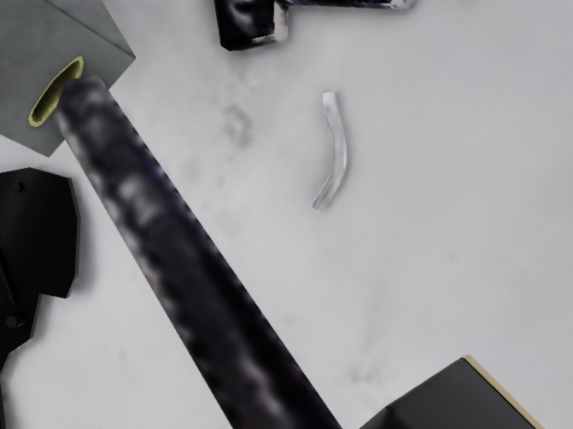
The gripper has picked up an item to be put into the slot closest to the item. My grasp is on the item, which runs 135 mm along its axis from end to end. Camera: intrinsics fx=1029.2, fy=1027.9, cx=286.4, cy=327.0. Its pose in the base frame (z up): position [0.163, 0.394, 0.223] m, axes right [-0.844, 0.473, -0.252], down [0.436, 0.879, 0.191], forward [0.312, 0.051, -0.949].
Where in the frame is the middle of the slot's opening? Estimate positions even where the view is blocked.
[56, 91]
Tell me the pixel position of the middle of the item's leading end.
[65, 83]
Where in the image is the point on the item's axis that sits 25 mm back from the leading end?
[134, 191]
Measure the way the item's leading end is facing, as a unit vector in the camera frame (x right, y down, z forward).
[-0.52, -0.76, 0.38]
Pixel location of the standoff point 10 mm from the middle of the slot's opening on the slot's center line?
[74, 127]
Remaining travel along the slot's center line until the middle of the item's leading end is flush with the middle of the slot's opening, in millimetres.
3.9 mm
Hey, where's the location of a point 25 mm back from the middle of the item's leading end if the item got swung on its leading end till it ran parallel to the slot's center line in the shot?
[116, 181]
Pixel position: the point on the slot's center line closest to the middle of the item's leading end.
[63, 105]
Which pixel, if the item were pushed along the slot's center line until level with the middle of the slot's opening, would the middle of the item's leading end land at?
[57, 70]
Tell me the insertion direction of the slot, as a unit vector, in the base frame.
[0.22, -0.81, -0.55]
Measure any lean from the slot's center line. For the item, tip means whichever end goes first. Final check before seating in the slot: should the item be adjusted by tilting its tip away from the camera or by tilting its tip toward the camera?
It should be adjusted by tilting its tip 10° away from the camera.
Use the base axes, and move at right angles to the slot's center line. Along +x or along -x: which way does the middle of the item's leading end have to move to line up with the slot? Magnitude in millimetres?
3.0 mm +x
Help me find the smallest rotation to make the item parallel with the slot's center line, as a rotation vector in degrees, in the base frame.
[11, 2, 1]
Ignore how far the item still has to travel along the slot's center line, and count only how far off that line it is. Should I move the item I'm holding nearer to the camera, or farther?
I should move it farther.
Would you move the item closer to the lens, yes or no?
No
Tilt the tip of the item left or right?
Right
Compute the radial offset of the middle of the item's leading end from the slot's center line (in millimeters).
4.2
